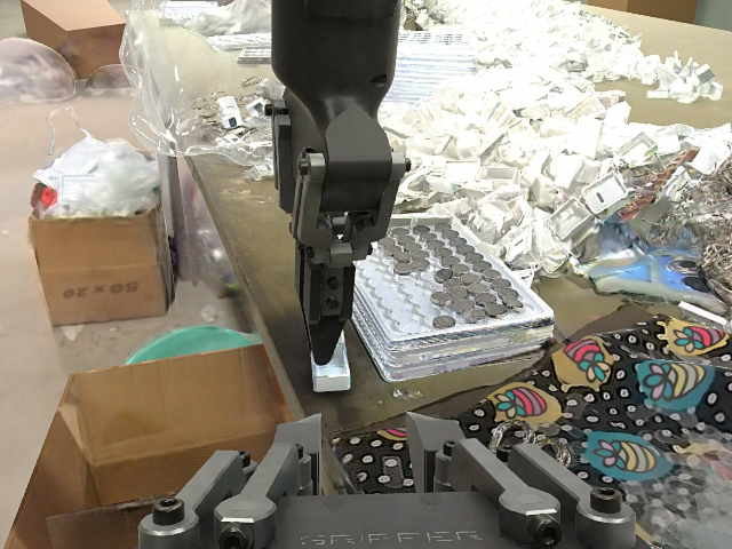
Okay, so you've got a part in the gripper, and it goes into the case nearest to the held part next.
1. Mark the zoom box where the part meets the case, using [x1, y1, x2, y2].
[270, 280, 390, 400]
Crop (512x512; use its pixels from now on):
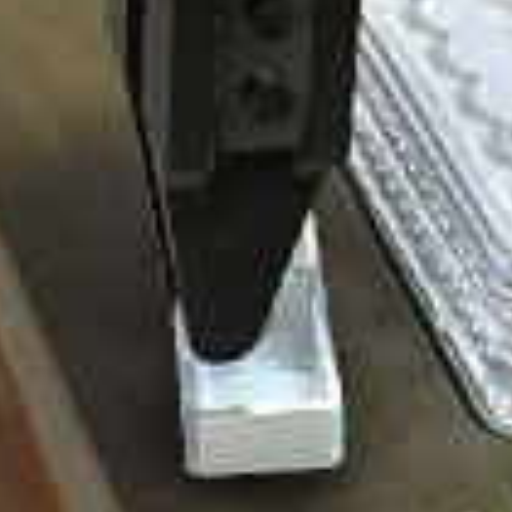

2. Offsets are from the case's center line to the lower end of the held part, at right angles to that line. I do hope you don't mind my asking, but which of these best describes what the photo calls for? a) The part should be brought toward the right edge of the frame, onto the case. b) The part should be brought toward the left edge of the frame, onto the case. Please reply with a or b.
a

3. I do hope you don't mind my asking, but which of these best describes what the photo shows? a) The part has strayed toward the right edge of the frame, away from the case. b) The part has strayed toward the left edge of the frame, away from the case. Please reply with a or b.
b
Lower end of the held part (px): (223, 328)
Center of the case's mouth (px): (256, 341)
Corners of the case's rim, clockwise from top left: (185, 285), (311, 278), (331, 401), (196, 409)
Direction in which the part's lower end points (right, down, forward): [-0.08, 0.88, 0.47]
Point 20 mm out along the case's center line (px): (254, 198)
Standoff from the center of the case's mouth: 3 mm
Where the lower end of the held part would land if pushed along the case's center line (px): (223, 347)
